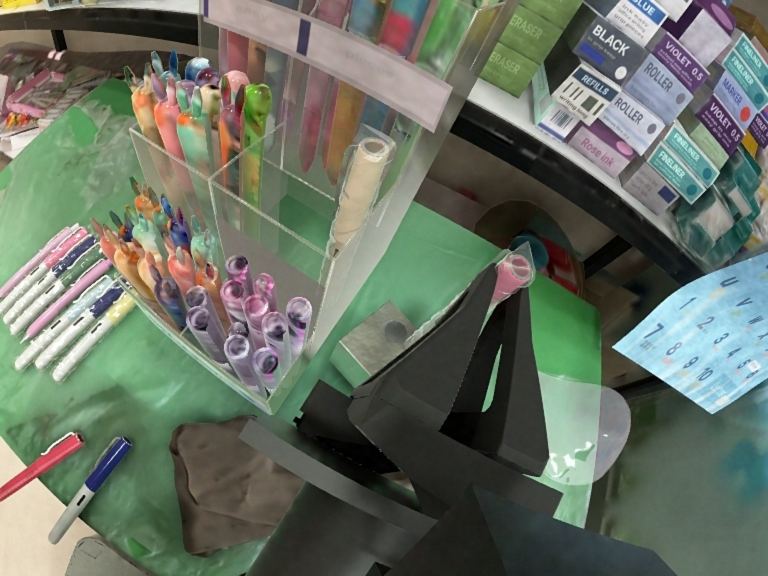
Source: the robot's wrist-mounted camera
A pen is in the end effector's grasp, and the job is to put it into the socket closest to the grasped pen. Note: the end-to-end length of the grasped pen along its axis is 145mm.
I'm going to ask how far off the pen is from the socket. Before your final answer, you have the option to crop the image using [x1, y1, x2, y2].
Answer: [370, 300, 470, 400]
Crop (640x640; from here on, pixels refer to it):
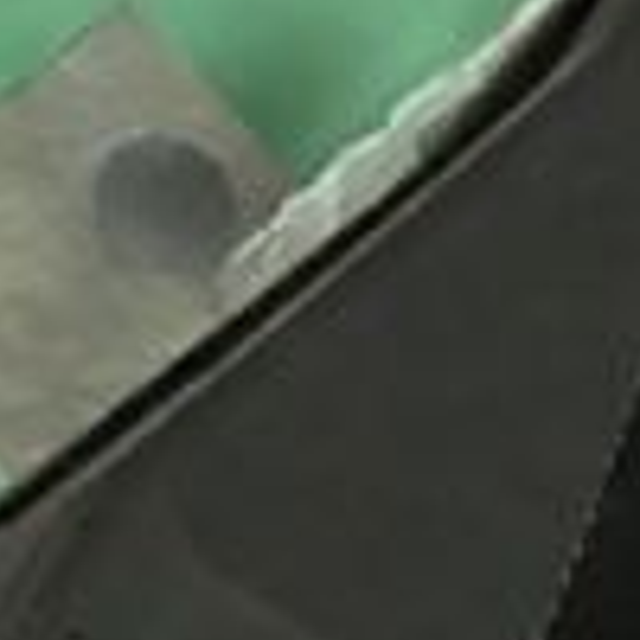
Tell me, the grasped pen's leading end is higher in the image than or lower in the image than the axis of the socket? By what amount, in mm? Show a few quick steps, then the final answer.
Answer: Leading end at (285, 294), socket at (165, 205)
Gap along the axis ≈ 1.6 mm
Pushed straight in, it lands at (280, 298)
Its miss has a component of 84.3 px down in the image
Scale that way ≈ 8.15 px/mm
Offset = 84.3 / 8.15 = 10.3 mm
=> 10.3 mm lower
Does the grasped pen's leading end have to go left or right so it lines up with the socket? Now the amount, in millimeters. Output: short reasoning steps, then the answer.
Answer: Leading end at (285, 294), socket at (165, 205)
Gap along the axis ≈ 1.6 mm
Pushed straight in, it lands at (280, 298)
Its miss has a component of 114.0 px right
Scale that way ≈ 8.18 px/mm
Offset = 114.0 / 8.18 = 13.9 mm
=> 13.9 mm left
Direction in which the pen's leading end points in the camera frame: [-0.22, 0.37, 0.90]
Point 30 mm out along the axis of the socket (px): (251, 112)
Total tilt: 5°
